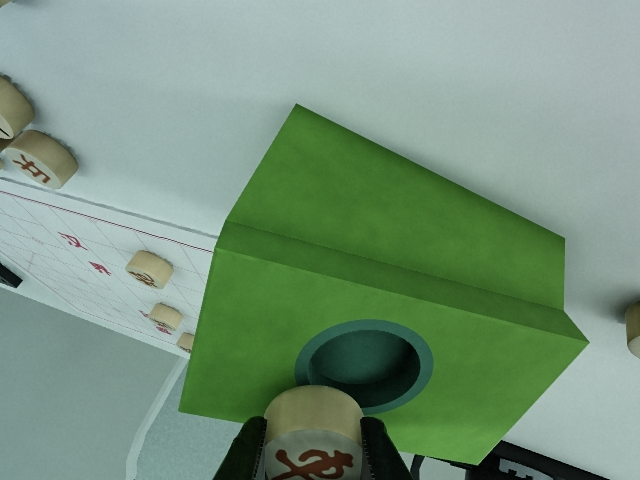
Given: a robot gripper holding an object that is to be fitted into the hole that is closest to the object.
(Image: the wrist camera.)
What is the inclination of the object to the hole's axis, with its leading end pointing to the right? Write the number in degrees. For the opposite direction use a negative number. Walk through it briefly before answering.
Leading end at [314, 419]
10 mm back along its center line: [313, 457]
If it were straight, that would be at [314, 459]
The difference has a component of 0.9 px to the left
At about 4.43 px/mm, that's 0.9 / 4.43 = 0.2 mm
Its tail end leans asin(0.2 / 10) = 1° that way, so its leading end points to the right
Final answer: 1
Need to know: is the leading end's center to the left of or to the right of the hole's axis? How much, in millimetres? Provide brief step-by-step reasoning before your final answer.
Leading end at [314, 419], hole at [363, 371]
Gap along the axis ≈ 4.4 mm
Pushed straight in, it lands at [314, 404]
Its miss has a component of 52.0 px to the left
Scale that way ≈ 4.01 px/mm
Offset = 52.0 / 4.01 = 13.0 mm
Final answer: 13.0 mm left
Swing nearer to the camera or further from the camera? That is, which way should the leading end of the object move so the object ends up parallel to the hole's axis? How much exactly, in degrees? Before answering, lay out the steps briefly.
If it were straight, the object would be seen about 55° from end-on
It's seen about 51° from end-on
Its tail end leans 55 - 51 = 4° nearer to the camera, so its leading end points further from the camera
Final answer: 4° nearer
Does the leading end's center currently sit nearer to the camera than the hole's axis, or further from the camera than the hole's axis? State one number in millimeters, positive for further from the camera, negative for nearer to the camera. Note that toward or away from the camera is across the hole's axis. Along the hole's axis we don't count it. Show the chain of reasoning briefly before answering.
Leading end at [314, 419], hole at [363, 371]
Gap along the axis ≈ 4.4 mm
Pushed straight in, it lands at [314, 404]
Its miss has a component of 29.1 px further from the camera
Scale that way ≈ 2.67 px/mm
Offset = 29.1 / 2.67 = 10.9 mm
Final answer: 10.9
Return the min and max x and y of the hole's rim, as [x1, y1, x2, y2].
[307, 330, 420, 407]
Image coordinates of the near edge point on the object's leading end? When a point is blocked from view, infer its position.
[310, 382]
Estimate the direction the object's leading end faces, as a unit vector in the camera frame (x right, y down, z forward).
[0.01, -0.44, 0.90]
